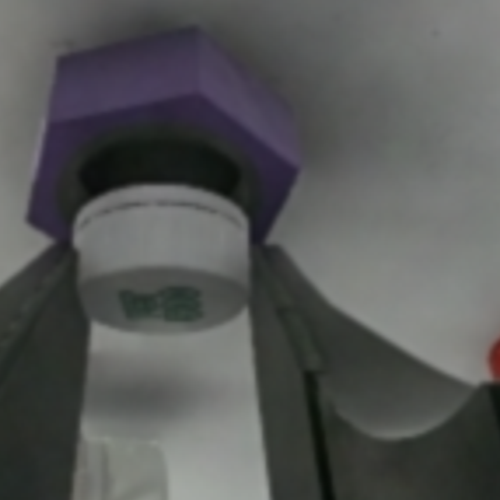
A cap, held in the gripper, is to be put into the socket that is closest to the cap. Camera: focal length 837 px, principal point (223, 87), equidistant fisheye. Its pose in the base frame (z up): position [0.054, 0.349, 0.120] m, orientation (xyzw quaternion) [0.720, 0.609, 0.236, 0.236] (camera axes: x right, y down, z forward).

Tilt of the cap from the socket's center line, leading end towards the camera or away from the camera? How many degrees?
13° towards

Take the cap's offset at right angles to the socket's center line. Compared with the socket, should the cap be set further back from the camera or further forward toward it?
Further forward

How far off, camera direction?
3 mm too far from the camera.

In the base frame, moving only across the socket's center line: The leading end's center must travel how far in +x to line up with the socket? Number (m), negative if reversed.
-0.003

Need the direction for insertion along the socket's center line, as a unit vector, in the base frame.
[0.00, 0.00, -1.00]

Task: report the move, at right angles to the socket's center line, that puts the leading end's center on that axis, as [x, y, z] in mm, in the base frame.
[-3.3, 0.3, 0.0]

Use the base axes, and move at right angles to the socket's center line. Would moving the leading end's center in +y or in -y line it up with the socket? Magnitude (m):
0.000 m

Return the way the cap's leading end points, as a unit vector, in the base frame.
[-0.22, 0.05, -0.97]

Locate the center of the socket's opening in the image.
(159, 199)

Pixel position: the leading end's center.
(161, 229)

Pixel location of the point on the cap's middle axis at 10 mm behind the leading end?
(161, 280)

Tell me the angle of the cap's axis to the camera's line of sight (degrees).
61

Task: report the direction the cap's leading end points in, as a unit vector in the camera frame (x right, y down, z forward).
[-0.03, -0.79, 0.62]

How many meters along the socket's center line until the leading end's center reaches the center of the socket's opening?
0.004 m

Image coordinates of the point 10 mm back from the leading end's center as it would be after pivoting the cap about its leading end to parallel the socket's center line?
(161, 273)

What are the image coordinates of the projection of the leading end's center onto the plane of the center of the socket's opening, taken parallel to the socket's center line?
(161, 212)
